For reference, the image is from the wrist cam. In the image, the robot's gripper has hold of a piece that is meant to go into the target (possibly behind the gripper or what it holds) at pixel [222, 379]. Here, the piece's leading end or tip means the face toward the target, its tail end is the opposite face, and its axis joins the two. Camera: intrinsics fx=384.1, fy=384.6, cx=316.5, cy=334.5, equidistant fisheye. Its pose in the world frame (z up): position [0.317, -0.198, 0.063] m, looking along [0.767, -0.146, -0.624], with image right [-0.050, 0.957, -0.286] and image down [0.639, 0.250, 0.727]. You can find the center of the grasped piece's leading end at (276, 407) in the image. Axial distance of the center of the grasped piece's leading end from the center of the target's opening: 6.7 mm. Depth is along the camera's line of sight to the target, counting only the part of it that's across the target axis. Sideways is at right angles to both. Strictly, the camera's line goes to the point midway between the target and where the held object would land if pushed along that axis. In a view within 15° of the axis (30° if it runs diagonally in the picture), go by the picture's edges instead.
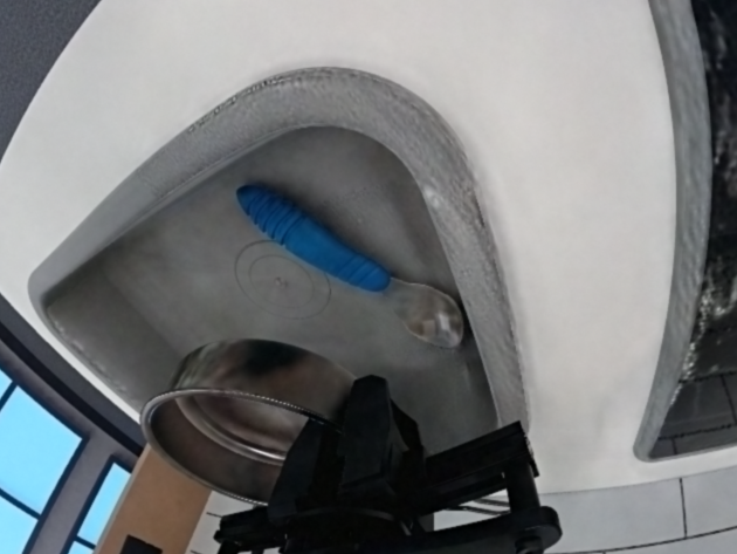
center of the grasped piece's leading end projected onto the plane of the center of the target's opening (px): (282, 394)
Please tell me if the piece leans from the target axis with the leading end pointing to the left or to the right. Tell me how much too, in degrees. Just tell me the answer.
left, 5°
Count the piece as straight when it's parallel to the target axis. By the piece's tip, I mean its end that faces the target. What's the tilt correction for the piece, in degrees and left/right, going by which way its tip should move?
5° right
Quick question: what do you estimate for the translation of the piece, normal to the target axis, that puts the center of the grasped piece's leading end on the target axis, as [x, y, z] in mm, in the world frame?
[3.2, -28.6, 0.0]
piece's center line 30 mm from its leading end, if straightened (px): (250, 470)
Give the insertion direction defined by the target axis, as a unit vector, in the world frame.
[0.00, 0.00, -1.00]
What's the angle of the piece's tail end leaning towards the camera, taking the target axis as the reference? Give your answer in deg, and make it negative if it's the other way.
6
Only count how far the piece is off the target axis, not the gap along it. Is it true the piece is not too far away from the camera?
Yes
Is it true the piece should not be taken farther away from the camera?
No
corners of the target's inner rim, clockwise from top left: (26, 304), (373, 75), (513, 463), (192, 452)
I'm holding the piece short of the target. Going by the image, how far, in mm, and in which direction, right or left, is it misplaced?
26.3 mm, right
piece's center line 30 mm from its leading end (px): (259, 470)
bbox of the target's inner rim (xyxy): [26, 75, 513, 463]
